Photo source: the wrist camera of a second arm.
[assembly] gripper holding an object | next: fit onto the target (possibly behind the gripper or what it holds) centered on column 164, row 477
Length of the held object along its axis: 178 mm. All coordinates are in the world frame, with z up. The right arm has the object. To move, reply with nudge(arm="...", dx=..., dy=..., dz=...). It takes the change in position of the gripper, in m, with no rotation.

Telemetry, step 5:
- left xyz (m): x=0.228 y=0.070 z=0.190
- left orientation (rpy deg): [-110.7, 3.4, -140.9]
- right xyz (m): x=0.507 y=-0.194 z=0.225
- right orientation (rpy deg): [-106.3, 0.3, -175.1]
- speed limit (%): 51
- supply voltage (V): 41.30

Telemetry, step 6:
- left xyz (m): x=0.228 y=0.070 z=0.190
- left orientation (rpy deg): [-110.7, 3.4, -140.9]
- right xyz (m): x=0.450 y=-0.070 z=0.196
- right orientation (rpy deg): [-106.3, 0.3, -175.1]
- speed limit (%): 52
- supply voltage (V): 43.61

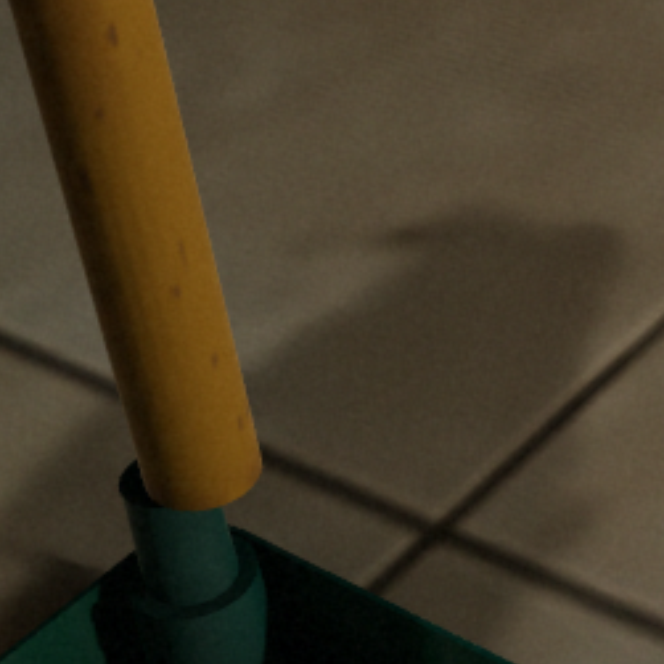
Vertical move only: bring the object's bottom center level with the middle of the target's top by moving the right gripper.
nudge(arm="right", dx=0.000, dy=0.000, dz=-0.003)

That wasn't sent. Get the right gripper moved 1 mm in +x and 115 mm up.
nudge(arm="right", dx=0.001, dy=0.000, dz=0.115)
